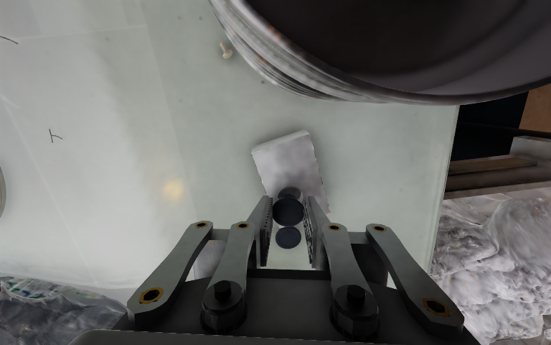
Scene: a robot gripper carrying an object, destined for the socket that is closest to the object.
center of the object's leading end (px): x=287, y=202
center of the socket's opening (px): x=290, y=197
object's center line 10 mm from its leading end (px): x=287, y=208
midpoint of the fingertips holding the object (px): x=288, y=212
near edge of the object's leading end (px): x=285, y=193
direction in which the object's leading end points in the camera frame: [0.05, -0.36, 0.93]
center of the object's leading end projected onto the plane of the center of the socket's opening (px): x=287, y=200
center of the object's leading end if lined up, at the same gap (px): x=290, y=199
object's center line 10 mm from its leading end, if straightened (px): x=289, y=208
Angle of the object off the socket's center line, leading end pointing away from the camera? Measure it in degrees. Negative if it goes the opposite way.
0
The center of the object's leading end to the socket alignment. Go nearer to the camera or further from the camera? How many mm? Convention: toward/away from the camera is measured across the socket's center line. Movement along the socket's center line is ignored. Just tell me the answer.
nearer, 1 mm
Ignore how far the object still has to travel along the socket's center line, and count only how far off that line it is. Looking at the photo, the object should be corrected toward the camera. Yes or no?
Yes
